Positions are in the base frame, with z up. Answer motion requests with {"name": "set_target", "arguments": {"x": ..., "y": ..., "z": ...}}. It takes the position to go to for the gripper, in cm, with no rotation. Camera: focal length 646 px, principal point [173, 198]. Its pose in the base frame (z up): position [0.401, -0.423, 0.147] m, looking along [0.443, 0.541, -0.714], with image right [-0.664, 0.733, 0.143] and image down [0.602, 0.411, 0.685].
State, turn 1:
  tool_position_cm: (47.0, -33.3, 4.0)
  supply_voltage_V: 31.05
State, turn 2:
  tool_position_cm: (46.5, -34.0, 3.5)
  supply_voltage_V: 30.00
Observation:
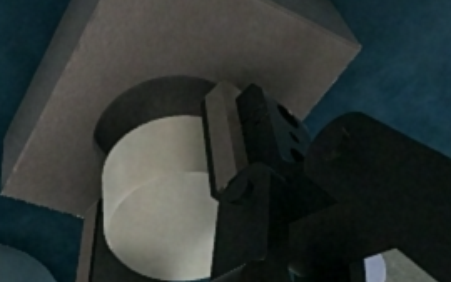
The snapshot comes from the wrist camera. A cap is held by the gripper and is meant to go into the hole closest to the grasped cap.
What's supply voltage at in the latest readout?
30.00 V
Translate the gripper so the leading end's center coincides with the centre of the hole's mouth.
{"name": "set_target", "arguments": {"x": 46.4, "y": -34.2, "z": 2.4}}
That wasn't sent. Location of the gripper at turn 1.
(47.0, -33.3, 4.0)
